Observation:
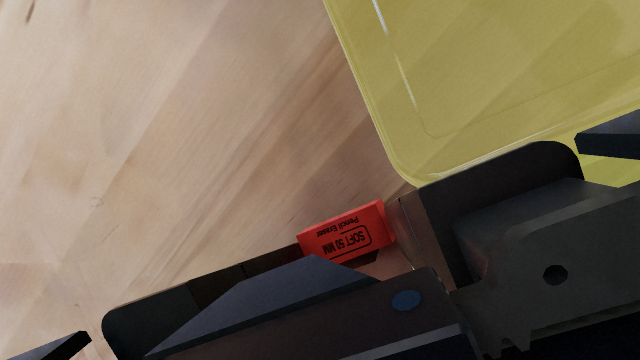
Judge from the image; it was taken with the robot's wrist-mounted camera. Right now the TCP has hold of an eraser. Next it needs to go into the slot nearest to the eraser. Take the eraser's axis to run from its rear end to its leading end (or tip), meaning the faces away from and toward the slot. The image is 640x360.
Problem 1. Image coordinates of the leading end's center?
(355, 254)
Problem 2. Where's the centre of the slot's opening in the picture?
(335, 268)
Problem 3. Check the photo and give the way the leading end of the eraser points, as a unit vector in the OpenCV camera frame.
[0.41, 0.91, 0.07]
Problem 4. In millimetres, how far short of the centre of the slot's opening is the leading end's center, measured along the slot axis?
2.4 mm
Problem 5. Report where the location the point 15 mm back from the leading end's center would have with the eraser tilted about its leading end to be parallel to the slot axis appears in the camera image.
(342, 229)
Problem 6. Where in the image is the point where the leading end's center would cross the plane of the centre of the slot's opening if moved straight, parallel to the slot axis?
(357, 258)
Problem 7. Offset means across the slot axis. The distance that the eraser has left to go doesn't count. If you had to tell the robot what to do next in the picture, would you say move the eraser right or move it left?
I'd say move it left.
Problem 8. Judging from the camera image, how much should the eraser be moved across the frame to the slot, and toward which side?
11.3 mm toward the left
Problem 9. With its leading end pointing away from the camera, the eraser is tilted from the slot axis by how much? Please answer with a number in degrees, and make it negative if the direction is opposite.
-11
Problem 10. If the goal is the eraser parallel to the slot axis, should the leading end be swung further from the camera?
yes
